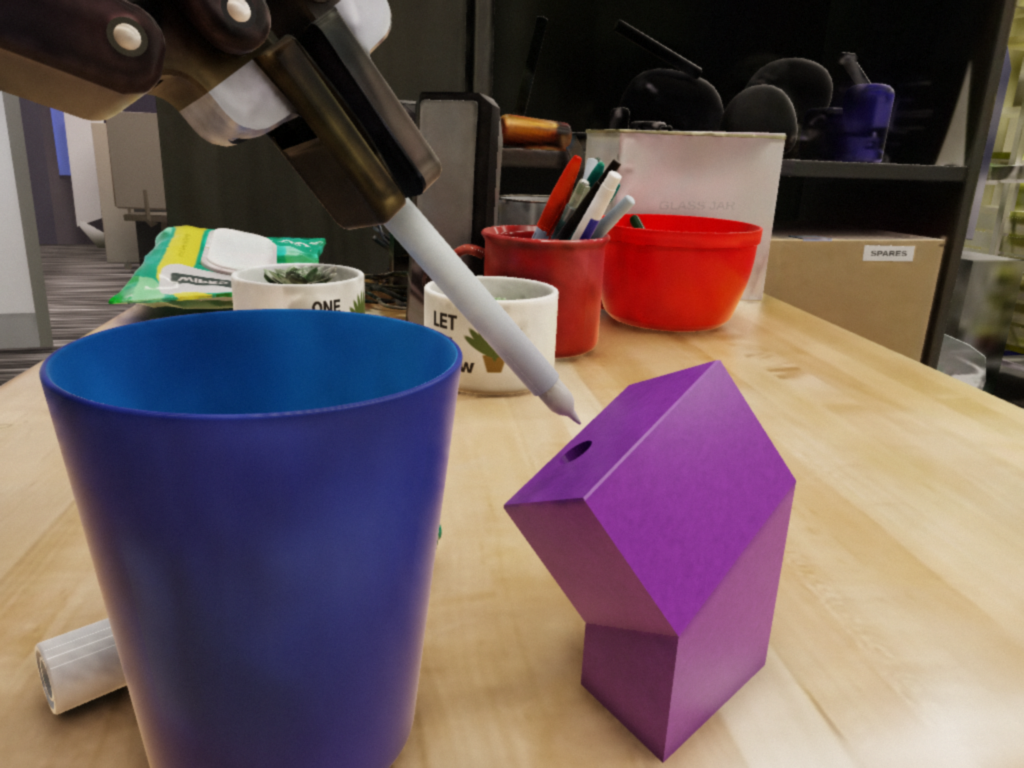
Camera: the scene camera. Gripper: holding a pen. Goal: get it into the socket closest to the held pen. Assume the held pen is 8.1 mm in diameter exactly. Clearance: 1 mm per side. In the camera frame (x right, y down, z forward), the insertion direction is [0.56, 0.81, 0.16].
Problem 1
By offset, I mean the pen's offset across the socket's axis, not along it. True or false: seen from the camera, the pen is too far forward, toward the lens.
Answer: True

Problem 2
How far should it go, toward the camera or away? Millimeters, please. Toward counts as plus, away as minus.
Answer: -4.9 mm

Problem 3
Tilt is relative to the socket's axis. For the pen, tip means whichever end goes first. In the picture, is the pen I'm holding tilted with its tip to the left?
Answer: No

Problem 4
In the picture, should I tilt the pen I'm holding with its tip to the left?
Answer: Yes

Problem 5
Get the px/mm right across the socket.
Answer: 3.9

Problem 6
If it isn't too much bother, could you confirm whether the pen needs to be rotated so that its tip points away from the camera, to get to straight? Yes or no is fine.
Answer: No

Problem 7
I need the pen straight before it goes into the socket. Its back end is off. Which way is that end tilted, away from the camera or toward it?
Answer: Toward the camera.

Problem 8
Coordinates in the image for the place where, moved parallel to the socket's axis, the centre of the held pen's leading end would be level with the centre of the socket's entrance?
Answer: (594, 445)

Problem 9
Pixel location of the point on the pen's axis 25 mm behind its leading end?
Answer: (517, 352)

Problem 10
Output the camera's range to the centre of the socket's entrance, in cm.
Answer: 19.6 cm

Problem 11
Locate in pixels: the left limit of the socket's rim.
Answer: (559, 463)

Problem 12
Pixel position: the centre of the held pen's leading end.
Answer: (580, 423)

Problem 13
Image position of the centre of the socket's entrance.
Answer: (575, 452)

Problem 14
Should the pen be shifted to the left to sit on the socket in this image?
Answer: Yes

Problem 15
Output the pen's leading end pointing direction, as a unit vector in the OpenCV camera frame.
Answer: [0.63, 0.71, 0.33]
